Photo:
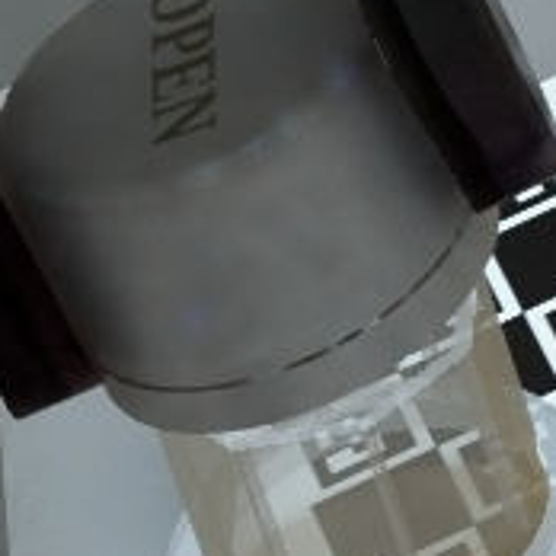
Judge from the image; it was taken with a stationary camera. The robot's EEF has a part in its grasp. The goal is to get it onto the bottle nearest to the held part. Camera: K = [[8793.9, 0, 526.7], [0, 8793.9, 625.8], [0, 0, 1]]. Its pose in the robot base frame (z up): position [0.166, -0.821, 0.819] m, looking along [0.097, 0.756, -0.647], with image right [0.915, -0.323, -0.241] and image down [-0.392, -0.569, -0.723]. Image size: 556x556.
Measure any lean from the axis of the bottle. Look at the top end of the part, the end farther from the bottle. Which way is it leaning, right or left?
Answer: Left
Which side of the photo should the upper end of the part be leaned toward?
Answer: The right.
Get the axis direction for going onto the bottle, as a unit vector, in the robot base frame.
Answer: [0.00, 0.00, -1.00]
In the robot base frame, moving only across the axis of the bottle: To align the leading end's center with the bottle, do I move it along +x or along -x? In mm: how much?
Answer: -x, 0.1 mm
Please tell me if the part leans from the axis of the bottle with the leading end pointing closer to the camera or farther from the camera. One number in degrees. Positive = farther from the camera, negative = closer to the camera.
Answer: -6
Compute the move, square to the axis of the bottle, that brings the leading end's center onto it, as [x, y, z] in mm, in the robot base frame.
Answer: [-0.1, -0.3, 0.0]
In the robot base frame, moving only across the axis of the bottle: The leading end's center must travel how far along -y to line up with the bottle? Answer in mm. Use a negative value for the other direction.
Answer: +0.3
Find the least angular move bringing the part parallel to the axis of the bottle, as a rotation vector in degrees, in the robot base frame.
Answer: [7, 6, 0]
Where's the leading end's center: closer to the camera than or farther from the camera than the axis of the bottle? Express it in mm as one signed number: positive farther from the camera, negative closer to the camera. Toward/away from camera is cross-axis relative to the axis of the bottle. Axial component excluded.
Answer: +0.3
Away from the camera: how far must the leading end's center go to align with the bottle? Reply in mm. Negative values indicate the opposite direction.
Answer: -0.3
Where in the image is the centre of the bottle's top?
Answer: (311, 330)
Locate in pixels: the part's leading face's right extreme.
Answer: (497, 197)
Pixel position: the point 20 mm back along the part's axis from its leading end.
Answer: (188, 72)
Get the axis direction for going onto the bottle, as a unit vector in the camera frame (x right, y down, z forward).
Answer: [0.24, 0.72, 0.65]
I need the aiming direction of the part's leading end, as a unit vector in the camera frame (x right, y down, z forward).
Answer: [0.37, 0.74, 0.56]
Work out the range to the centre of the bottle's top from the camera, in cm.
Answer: 62.9 cm
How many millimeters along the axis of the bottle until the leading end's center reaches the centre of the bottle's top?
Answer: 3.7 mm
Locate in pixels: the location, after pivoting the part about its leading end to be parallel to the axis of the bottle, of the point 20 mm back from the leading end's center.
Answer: (225, 74)
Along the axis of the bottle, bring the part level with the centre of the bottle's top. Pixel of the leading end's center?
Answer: (312, 327)
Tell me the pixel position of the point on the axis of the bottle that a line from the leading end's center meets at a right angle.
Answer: (298, 291)
